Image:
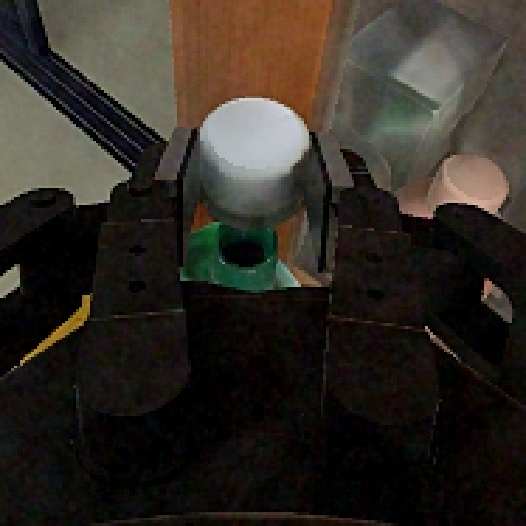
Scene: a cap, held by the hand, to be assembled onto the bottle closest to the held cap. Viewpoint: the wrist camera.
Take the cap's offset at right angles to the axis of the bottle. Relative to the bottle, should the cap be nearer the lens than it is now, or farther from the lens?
Nearer
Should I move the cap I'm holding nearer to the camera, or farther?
I should move it nearer.
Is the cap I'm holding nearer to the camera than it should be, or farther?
It's farther than it should be.
